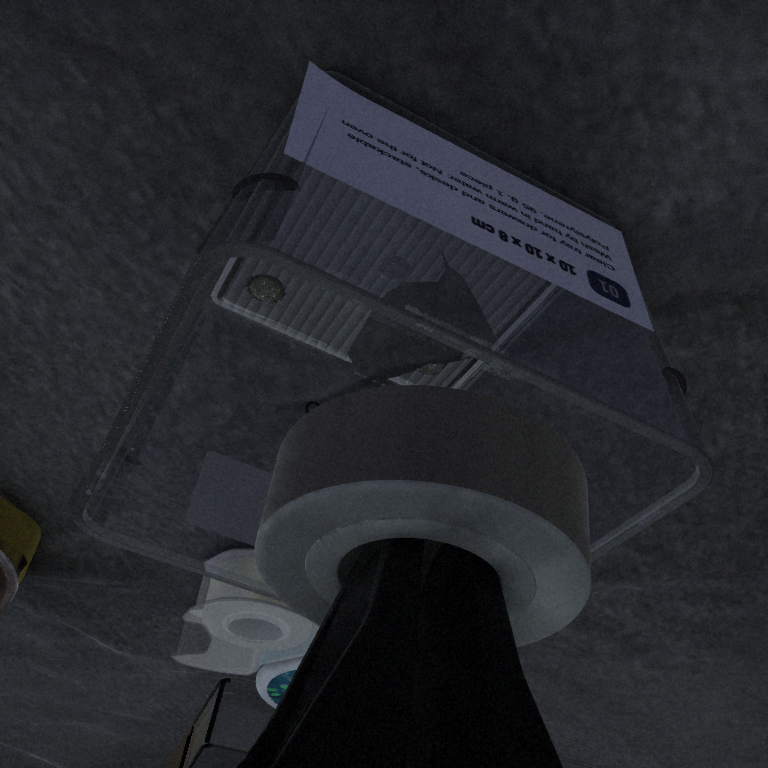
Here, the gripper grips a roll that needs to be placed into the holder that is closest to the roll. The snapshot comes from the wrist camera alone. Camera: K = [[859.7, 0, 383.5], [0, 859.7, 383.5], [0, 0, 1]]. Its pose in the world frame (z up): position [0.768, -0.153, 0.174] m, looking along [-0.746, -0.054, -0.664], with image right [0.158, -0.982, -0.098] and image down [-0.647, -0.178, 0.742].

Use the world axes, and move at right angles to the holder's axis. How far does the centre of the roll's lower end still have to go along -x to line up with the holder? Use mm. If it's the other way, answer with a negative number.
23.0

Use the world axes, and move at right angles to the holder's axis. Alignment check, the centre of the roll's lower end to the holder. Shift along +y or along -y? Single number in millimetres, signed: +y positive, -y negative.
9.8

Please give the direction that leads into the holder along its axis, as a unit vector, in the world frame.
[0.00, 0.00, -1.00]

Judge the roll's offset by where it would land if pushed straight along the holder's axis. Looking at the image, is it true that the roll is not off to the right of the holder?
No

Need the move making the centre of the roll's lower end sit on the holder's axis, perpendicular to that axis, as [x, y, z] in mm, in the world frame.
[-23.0, 9.8, 0.0]

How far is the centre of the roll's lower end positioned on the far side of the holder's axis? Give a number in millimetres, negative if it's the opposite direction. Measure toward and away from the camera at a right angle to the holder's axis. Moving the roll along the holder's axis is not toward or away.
-21.8

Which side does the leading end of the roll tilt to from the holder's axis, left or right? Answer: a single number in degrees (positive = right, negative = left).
1.4

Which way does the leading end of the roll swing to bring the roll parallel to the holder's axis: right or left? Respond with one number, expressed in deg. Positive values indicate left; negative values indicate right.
1.4

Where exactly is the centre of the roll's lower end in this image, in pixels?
(429, 486)

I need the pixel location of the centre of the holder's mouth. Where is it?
(361, 502)

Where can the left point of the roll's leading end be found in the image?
(277, 466)

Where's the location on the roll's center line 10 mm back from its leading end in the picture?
(424, 536)

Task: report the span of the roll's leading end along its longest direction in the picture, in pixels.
310

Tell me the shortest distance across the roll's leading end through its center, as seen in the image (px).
180

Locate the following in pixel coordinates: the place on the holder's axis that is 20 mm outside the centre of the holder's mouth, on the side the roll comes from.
(349, 592)

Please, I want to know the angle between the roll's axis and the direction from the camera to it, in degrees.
55.1

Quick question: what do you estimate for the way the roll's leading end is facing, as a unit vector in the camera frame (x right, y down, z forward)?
[0.12, -0.74, 0.66]

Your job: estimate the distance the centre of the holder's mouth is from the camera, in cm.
17.4 cm

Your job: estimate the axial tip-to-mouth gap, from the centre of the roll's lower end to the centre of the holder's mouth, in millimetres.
9.8

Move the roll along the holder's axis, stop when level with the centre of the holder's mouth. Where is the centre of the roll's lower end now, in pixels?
(432, 442)
